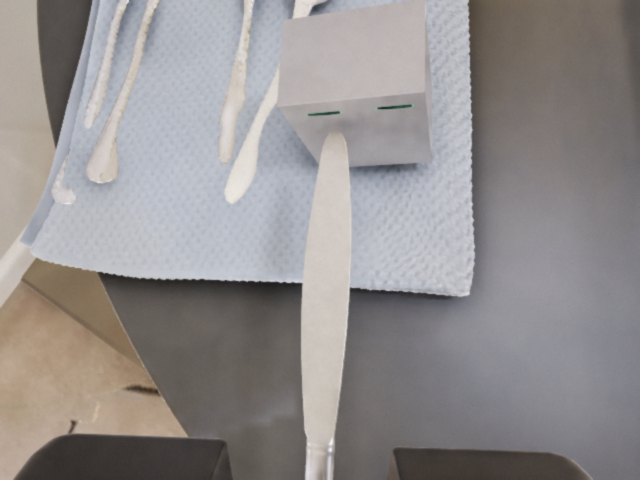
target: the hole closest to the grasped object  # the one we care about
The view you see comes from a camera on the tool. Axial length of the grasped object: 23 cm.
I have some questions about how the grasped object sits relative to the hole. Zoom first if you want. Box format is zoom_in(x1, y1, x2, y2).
zoom_in(250, 100, 380, 230)
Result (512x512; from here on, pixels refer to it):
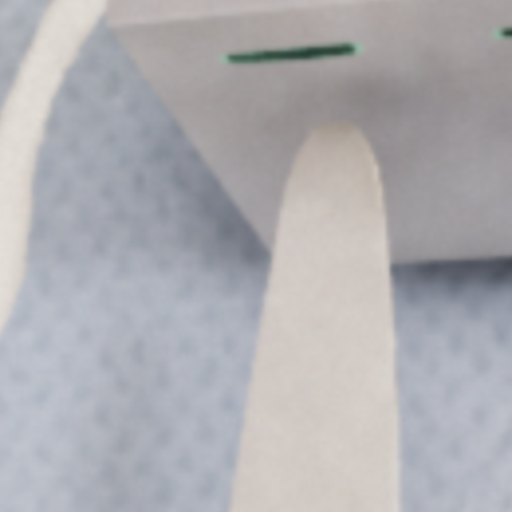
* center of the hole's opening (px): (291,54)
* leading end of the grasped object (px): (335,121)
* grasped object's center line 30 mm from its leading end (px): (323,403)
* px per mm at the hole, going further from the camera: 5.0
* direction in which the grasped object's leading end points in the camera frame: [0.05, -0.97, 0.25]
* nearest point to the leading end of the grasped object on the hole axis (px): (288,94)
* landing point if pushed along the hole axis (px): (337,82)
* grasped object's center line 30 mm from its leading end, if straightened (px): (322,405)
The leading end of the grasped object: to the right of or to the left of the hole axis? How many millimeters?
right, 4.8 mm
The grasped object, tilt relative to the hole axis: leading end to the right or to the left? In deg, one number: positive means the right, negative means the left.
0
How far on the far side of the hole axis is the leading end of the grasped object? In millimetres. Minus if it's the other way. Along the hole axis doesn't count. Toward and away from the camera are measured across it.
5.3
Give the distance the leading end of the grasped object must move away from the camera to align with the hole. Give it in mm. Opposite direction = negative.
-5.3
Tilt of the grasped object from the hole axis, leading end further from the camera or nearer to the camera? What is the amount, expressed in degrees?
further, 1 degree
